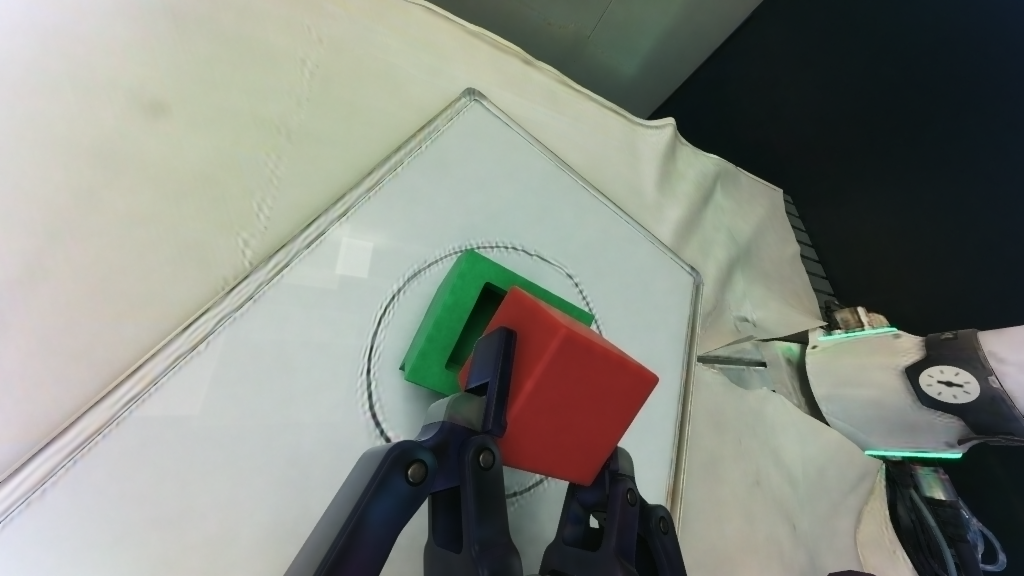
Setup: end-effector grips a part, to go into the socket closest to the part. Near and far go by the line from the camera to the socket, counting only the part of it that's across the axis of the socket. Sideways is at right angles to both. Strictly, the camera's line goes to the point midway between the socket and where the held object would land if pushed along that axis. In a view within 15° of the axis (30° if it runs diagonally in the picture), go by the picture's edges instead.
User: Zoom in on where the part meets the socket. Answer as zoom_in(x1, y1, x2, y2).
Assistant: zoom_in(390, 230, 630, 470)
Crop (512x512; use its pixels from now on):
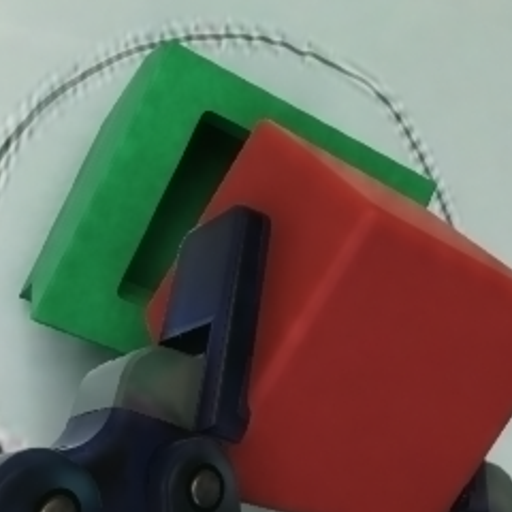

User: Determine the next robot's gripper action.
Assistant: Swing the part's back end 13 deg toward the top of the picture and 9 deg nearer to the camera, pivoting on its leading end. Move the part 1.3 mm toward the bottom of the picture and 1.6 mm nearer to the camera. Then slide it straight in.

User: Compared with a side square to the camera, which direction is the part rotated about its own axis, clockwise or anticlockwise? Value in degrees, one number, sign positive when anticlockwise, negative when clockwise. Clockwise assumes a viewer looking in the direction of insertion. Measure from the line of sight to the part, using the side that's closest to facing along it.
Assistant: 23
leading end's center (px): (289, 256)
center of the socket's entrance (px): (247, 239)
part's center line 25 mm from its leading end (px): (336, 315)
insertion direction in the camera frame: [-0.32, 0.00, 0.95]
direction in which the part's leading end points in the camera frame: [-0.32, -0.27, 0.91]
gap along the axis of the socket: 25.4 mm
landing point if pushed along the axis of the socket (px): (255, 238)
